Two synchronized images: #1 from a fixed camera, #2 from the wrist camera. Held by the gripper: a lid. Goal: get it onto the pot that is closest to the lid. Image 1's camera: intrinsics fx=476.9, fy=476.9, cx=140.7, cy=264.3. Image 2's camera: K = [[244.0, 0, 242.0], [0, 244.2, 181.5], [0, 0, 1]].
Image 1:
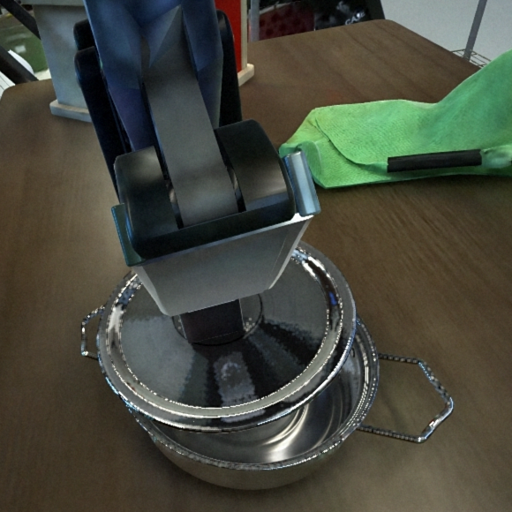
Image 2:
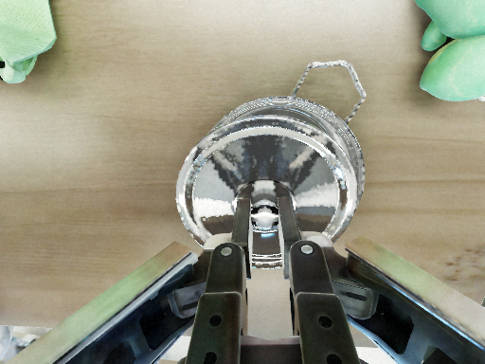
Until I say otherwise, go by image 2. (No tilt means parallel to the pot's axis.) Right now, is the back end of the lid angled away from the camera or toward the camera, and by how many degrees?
Away from the camera, 8.0 degrees

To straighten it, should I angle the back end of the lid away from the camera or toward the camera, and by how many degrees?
Toward the camera, 8.0 degrees

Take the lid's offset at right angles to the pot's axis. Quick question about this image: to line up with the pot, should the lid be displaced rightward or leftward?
It should be displaced rightward.

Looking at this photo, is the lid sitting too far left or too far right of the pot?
It's sitting too far left.

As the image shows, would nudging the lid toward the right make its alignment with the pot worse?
No

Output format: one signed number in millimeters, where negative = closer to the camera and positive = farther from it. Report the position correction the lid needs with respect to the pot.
-6

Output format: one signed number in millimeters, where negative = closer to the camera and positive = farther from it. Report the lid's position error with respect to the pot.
6

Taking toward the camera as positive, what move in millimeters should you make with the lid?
6 mm
